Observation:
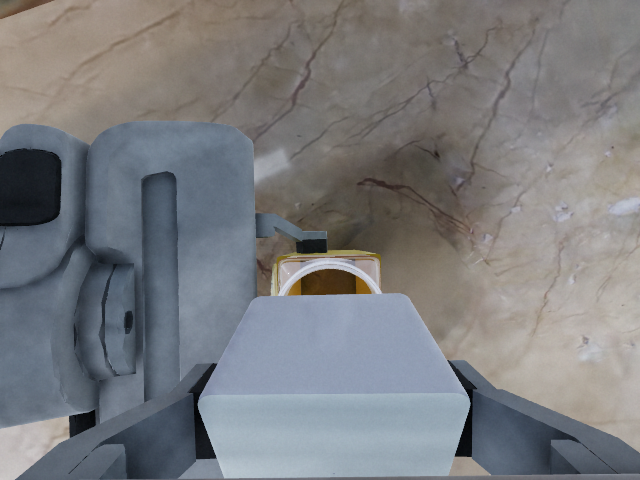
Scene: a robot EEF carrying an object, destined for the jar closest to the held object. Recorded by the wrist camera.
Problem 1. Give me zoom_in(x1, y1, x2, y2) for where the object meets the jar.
zoom_in(130, 170, 440, 480)
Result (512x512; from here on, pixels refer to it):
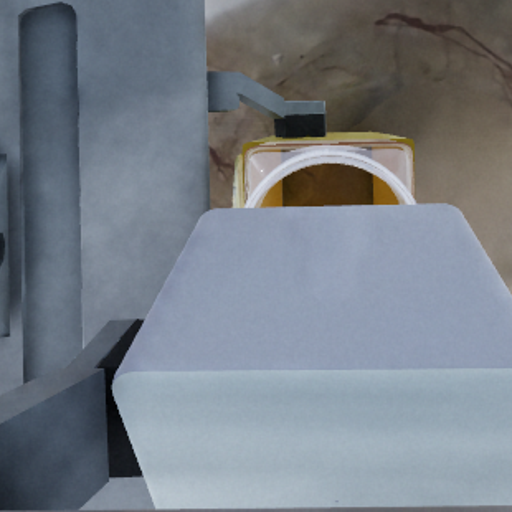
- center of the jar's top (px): (331, 252)
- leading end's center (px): (332, 302)
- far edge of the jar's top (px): (337, 349)
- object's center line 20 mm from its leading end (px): (334, 396)
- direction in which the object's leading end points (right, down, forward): [0.02, -0.42, 0.91]
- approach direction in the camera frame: [0.02, 0.02, 1.00]
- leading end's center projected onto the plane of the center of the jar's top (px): (331, 277)
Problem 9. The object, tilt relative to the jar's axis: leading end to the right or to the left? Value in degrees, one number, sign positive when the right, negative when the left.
1
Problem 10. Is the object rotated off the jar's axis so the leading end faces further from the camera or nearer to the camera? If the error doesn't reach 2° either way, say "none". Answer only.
nearer
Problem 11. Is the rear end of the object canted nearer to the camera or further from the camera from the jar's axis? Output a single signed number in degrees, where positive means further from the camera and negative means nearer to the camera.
26
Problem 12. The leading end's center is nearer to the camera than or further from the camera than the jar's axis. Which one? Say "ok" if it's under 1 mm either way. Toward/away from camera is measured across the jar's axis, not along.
further
